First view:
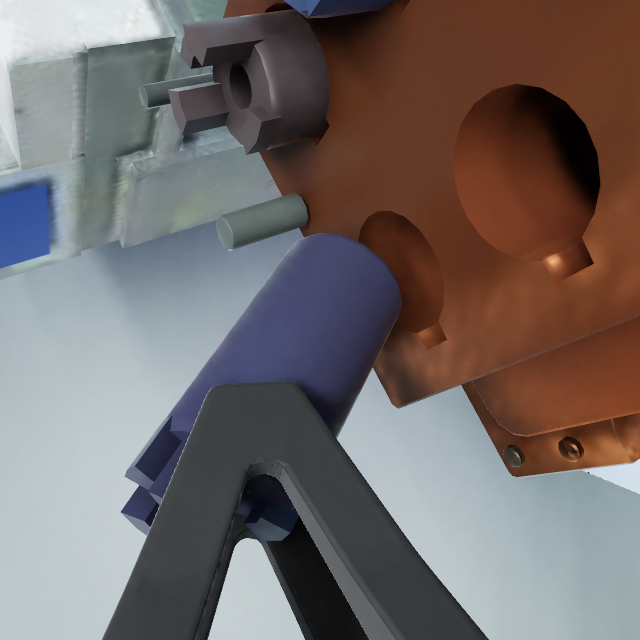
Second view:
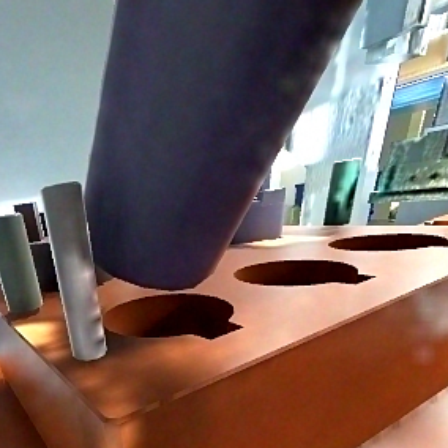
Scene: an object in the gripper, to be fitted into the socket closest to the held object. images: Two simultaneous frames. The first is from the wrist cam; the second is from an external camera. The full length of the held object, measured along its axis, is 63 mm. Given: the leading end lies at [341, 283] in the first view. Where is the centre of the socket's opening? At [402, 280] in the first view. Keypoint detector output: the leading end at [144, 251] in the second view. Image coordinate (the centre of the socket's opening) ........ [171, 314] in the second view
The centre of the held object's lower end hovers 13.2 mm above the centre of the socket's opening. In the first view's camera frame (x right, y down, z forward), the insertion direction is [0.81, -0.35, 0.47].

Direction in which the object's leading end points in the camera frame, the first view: [0.42, -0.69, 0.59]
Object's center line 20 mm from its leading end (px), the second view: [182, 141]

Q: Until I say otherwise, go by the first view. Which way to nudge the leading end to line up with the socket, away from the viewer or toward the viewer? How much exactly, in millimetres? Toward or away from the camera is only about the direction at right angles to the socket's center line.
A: Toward, 3.0 mm

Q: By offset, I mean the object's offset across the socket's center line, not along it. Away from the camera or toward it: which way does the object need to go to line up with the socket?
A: toward
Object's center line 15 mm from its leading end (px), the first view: [312, 330]
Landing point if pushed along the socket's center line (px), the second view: [149, 311]
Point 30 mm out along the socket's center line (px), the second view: [163, 150]

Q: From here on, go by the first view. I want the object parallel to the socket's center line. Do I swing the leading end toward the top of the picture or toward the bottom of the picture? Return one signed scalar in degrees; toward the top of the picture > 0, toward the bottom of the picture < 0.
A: -27

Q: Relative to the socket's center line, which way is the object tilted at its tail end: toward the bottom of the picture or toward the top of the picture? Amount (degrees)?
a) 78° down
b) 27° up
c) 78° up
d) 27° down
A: d
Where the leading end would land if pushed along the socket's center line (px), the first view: [386, 264]

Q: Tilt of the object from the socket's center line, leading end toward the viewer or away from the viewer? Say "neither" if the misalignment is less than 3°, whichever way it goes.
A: Away
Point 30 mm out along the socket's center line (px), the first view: [293, 328]

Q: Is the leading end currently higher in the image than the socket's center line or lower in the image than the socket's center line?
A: Higher

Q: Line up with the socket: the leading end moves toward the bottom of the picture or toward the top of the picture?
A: Down
